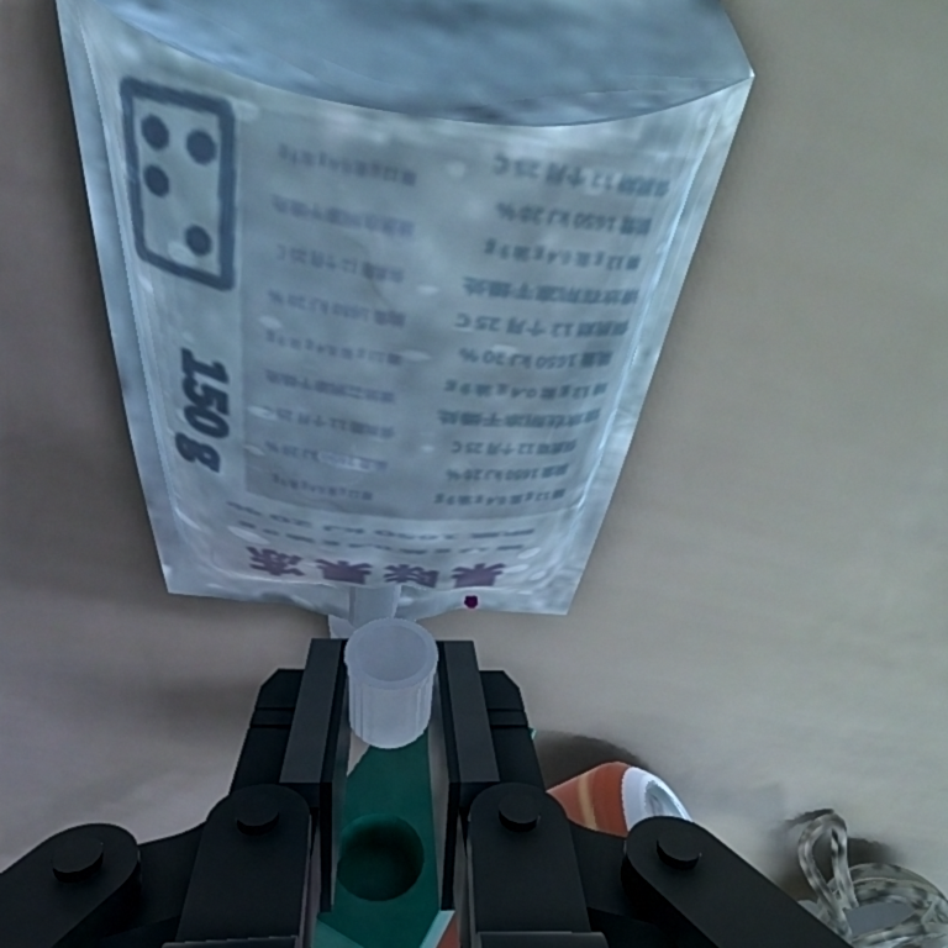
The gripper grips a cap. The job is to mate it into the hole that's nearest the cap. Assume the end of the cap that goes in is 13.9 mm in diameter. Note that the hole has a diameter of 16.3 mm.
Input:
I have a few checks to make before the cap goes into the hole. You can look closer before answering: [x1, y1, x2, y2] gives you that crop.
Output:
[180, 548, 580, 948]
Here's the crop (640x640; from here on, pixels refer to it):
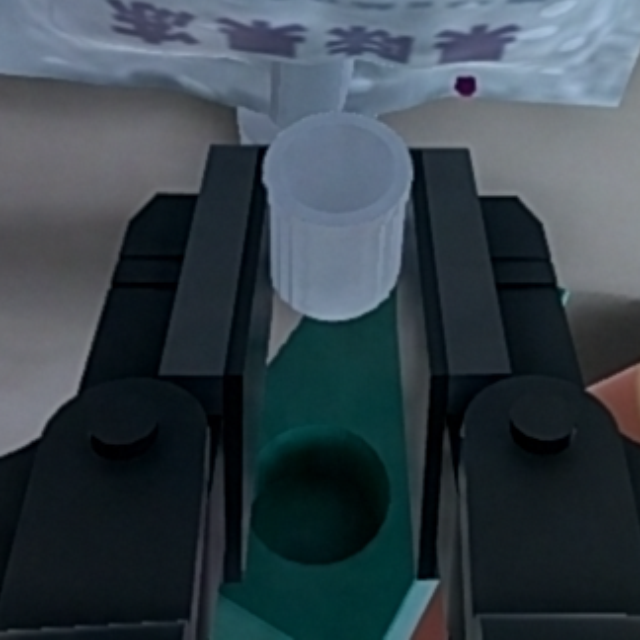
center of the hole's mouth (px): (317, 491)
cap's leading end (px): (334, 271)
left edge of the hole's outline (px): (244, 483)
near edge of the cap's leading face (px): (326, 328)
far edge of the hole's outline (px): (326, 424)
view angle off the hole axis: 30°
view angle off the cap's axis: 36°
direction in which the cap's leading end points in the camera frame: [-0.08, 0.80, 0.59]
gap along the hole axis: 24.4 mm
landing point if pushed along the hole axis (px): (316, 403)
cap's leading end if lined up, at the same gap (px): (337, 360)
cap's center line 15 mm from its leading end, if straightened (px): (347, 177)
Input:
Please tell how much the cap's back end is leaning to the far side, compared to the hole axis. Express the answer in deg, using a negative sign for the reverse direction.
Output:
-2
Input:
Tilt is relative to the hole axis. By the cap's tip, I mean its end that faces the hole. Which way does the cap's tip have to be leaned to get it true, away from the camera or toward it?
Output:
Toward
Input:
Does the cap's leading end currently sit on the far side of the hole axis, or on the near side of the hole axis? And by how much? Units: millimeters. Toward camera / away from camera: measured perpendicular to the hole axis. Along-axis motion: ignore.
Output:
far side, 10.8 mm
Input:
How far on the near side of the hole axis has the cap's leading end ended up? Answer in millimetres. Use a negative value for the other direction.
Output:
-10.8
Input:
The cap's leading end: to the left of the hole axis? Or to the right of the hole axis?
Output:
left
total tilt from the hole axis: 4°
